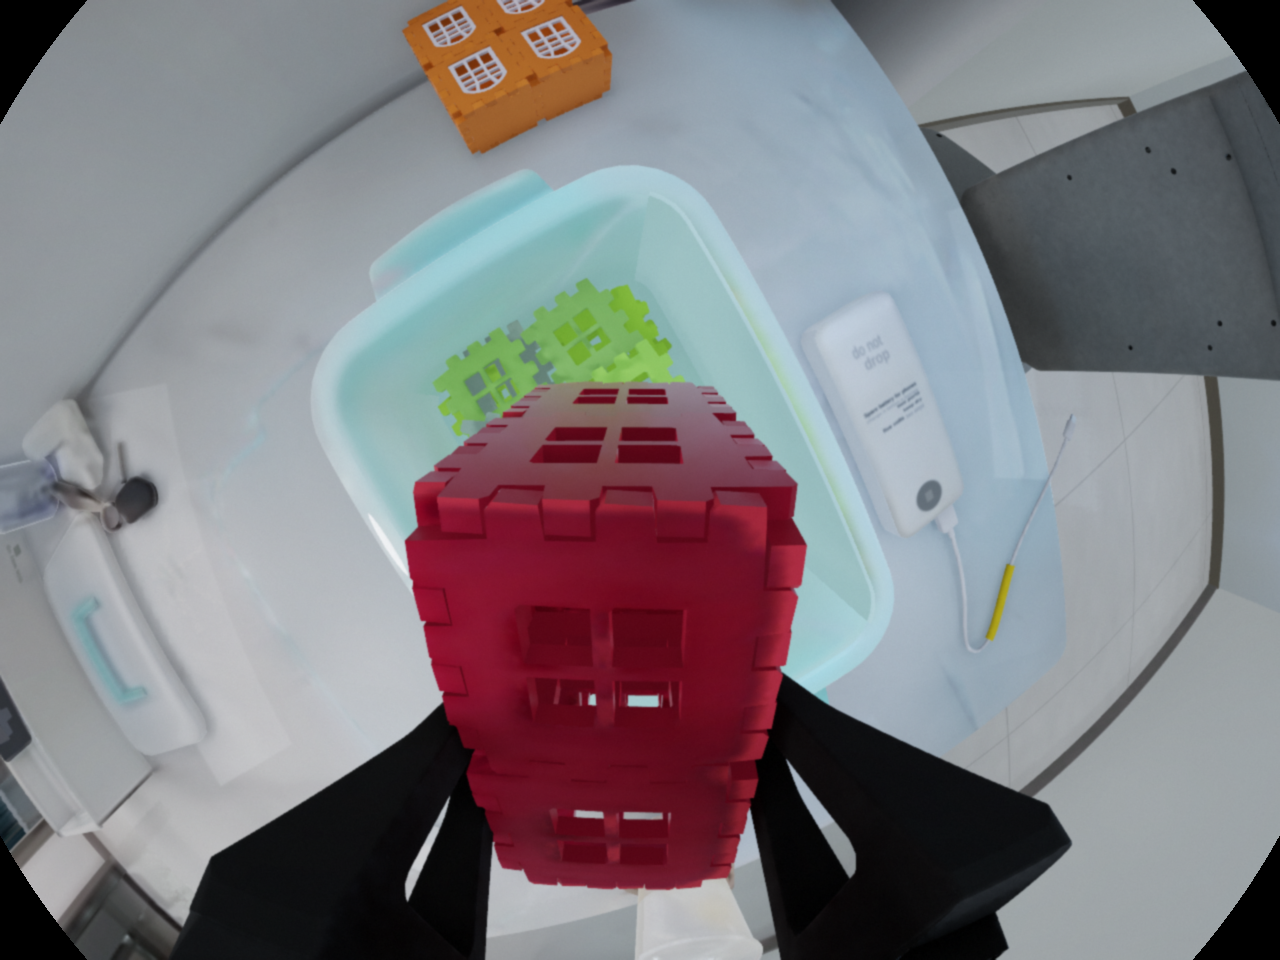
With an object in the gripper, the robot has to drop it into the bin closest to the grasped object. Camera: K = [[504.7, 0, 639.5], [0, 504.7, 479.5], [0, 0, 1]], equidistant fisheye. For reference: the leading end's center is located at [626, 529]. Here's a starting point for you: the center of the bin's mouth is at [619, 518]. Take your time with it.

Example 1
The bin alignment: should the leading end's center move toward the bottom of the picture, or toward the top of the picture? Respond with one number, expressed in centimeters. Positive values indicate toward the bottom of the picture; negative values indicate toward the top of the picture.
0.03
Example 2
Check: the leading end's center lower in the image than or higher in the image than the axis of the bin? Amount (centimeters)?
0.03 cm higher
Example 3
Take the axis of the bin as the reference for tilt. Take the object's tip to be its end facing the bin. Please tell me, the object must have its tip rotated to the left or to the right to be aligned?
To the left.
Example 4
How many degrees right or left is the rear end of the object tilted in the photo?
5° left.
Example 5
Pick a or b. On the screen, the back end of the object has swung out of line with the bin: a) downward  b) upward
a
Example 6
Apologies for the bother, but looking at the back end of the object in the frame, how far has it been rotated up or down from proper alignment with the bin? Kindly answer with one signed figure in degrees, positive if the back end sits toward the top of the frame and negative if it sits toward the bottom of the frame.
-10°
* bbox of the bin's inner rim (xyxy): [309, 165, 890, 790]
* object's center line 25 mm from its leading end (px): [623, 565]
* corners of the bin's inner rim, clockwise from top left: [309, 380], [658, 165], [890, 627], [593, 790]
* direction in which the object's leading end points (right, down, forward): [0.01, -0.33, 0.94]
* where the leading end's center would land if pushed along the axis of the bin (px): [623, 517]
